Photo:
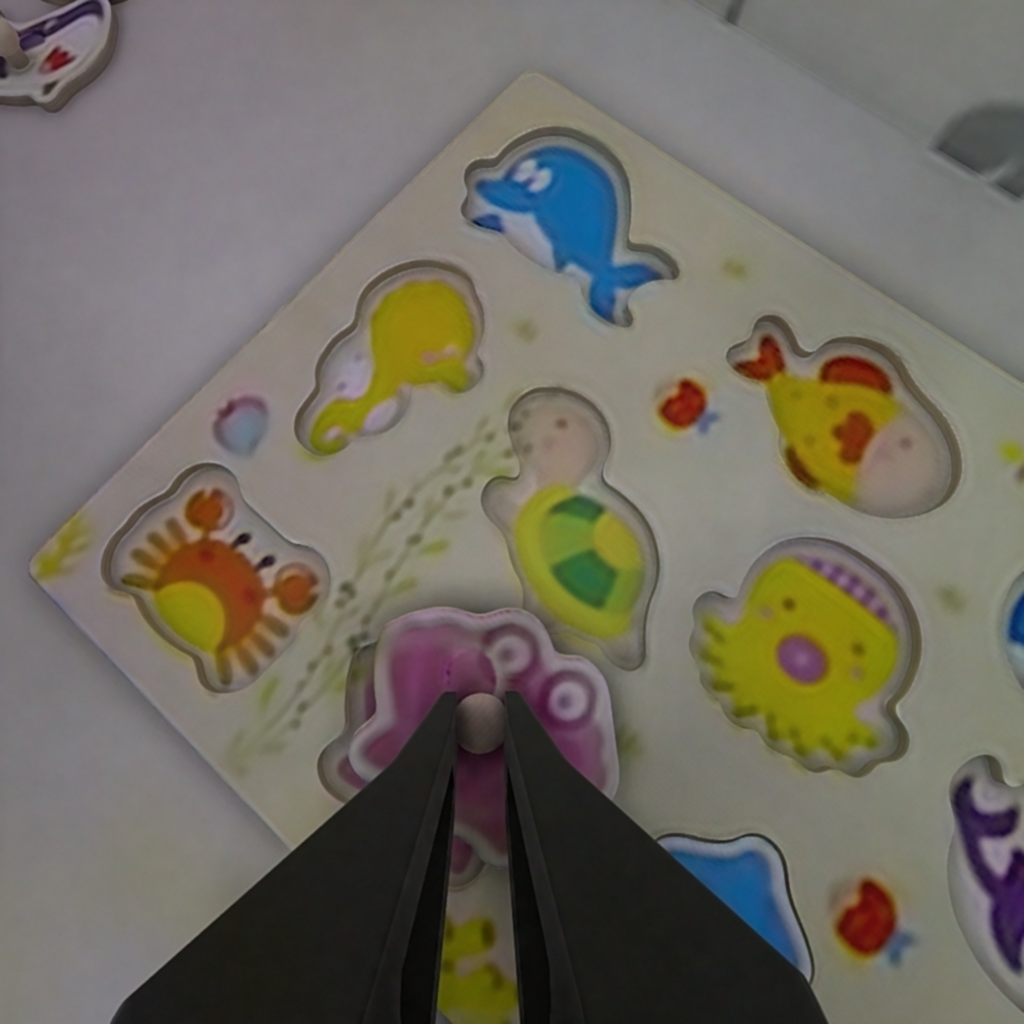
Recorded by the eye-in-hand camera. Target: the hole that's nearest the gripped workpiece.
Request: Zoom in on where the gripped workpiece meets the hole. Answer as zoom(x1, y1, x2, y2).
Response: zoom(250, 474, 800, 1024)
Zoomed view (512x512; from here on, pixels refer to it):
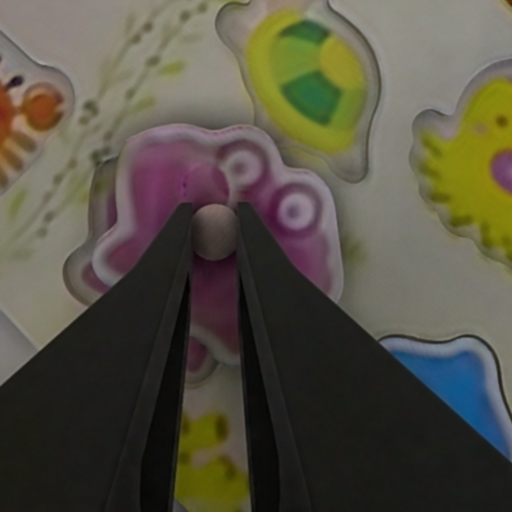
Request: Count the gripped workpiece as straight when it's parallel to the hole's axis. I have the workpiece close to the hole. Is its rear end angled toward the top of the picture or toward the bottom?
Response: Bottom
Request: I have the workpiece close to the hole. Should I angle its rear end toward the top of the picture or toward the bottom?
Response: Top
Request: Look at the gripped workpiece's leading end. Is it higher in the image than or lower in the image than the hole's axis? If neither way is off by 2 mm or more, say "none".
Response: Higher
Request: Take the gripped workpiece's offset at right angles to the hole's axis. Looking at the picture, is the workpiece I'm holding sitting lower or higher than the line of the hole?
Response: higher
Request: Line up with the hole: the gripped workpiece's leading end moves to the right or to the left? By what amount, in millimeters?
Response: Left, 10.9 mm
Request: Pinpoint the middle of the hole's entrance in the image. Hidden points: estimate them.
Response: (183, 253)
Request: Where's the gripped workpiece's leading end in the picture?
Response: (222, 229)
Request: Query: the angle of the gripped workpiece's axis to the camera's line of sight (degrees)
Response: 19°
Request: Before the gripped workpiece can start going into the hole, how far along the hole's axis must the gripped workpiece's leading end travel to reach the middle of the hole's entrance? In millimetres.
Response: Can't tell exactly when looking along the axis: probably 1 to 17 mm. A look from the side would help.
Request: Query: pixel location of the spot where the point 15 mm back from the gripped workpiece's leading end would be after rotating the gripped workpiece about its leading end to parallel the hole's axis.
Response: (218, 241)
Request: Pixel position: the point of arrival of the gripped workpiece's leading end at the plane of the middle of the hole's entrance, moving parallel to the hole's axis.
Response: (224, 223)
